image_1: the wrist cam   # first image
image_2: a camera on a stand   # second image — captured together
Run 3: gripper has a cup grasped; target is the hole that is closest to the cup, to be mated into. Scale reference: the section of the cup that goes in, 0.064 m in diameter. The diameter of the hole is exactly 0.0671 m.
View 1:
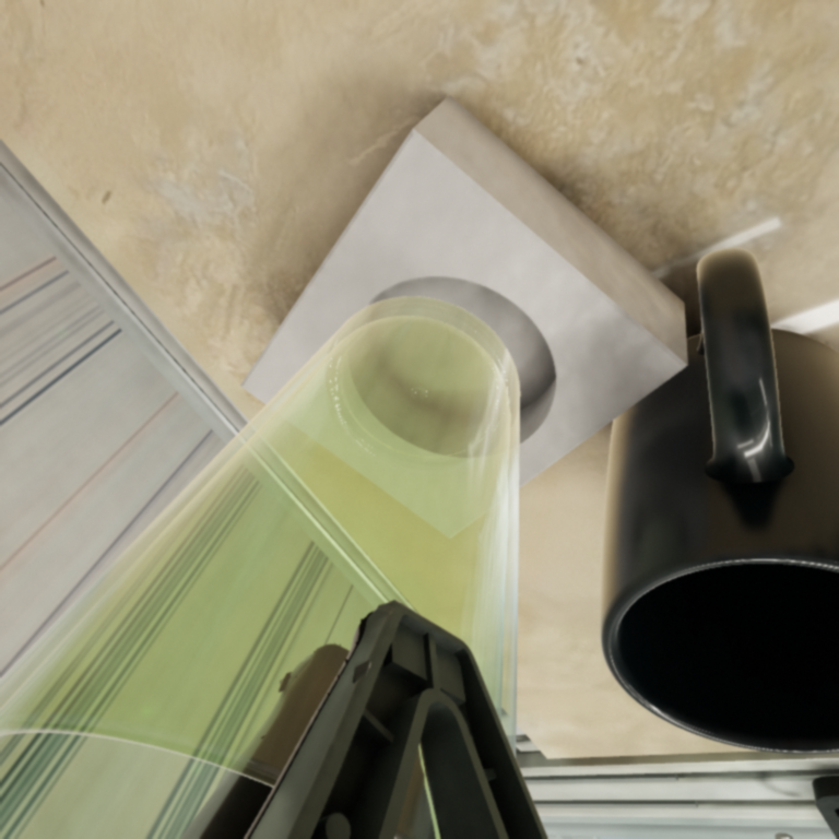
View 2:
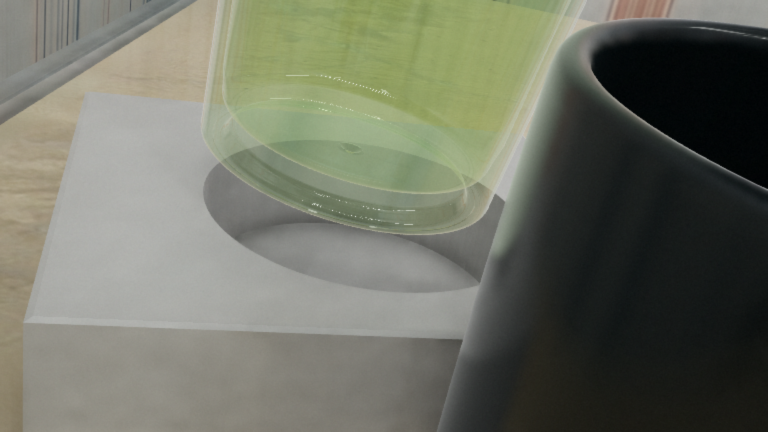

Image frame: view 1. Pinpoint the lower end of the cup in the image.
(421, 387)
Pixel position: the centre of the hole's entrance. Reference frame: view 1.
(448, 375)
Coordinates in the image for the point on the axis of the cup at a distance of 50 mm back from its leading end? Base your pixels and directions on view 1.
(379, 487)
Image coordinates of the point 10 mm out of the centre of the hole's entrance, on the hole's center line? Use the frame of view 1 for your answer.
(440, 393)
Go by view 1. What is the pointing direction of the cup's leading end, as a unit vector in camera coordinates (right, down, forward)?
[0.21, -0.54, 0.82]
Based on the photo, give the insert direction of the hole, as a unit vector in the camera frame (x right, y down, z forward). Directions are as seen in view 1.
[0.28, -0.59, 0.76]
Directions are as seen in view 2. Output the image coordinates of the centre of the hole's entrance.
(367, 205)
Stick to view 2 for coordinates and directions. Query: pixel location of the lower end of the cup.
(346, 162)
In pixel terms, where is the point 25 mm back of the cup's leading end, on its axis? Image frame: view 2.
(380, 48)
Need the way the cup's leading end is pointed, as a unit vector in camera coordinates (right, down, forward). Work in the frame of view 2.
[-0.28, 0.87, 0.41]
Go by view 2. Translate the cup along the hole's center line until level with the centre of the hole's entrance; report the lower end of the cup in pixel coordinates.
(341, 193)
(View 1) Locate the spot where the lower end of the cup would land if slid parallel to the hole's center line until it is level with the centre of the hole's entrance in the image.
(427, 374)
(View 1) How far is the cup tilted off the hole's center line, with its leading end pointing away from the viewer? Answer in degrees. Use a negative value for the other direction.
6
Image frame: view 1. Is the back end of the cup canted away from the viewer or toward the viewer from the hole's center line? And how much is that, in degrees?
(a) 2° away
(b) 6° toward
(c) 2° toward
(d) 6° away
b
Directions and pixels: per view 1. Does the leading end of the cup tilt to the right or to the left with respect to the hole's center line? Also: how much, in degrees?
left, 2°
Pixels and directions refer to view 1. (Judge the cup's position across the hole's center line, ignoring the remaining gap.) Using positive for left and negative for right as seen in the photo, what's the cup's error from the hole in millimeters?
+6.0 mm
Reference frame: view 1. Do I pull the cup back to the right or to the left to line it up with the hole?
right
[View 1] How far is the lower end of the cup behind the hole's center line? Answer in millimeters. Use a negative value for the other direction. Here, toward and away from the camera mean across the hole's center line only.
3.3
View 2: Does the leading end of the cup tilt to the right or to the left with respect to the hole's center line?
left
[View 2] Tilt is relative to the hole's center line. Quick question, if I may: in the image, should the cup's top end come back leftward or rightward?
It should come back 6° leftward.
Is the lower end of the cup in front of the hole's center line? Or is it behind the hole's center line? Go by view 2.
behind
